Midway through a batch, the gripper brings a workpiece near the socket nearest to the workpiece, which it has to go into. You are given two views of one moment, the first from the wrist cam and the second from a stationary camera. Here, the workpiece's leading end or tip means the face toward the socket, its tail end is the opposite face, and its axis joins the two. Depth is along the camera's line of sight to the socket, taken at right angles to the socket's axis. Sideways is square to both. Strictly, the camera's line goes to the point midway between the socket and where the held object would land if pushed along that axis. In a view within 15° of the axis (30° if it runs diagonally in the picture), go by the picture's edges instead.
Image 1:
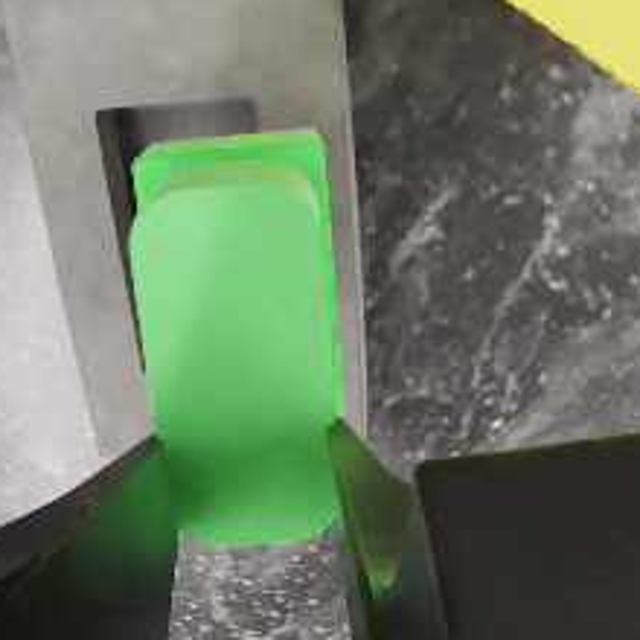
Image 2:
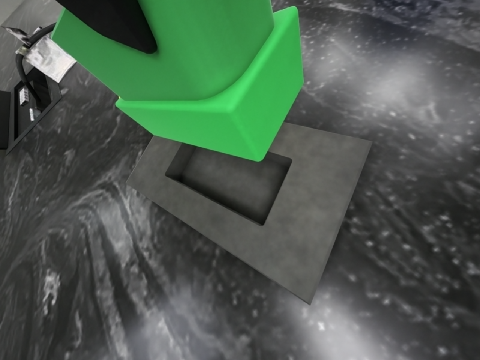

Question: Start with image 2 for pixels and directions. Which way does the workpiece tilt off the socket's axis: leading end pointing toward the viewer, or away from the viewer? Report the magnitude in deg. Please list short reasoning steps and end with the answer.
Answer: Leading end at (212, 114)
20 mm back along its center line: (175, 63)
If it were straight, that would be at (179, 68)
The difference has a component of 8.3 px away from the viewer
At about 1.93 px/mm, that's 8.3 / 1.93 = 4.3 mm
Its tail end leans asin(4.3 / 20) = 12° that way, so its leading end points toward the viewer
Final answer: 12° toward
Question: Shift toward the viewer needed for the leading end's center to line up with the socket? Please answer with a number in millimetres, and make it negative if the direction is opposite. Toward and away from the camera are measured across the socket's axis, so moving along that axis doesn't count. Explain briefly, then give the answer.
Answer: Image 2: leading end at (212, 114), socket at (220, 168)
Image 1: leading end at (249, 300), socket at (193, 248)
Let g be the gap along the axis, d the offset away from image 2's camera, and s the offset to the right in image 2
s ≈ 14.1 mm
In image 2 it looks 16.4 mm out along the axis: 0.55 g + 0.83 d - 0.13 s = 16.4
In image 1 it looks 5.0 mm out along the axis: 0.48 g - 0.88 d - 0.07 s = 5.0
Solving: g = 23.8 mm, d = 6.2 mm
Final answer: +6.2
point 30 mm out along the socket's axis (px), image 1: (164, 318)
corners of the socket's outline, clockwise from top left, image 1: (93, 109), (254, 97), (284, 373), (143, 375)
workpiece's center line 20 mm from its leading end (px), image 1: (245, 337)
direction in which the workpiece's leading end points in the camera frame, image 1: [0.07, -0.28, 0.96]
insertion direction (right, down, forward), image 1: [0.16, -0.46, 0.87]
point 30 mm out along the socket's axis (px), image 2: (184, 138)
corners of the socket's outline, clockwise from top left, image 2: (190, 127), (293, 159), (262, 227), (163, 175)
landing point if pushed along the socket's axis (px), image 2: (232, 143)
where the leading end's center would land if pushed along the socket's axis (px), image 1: (264, 245)
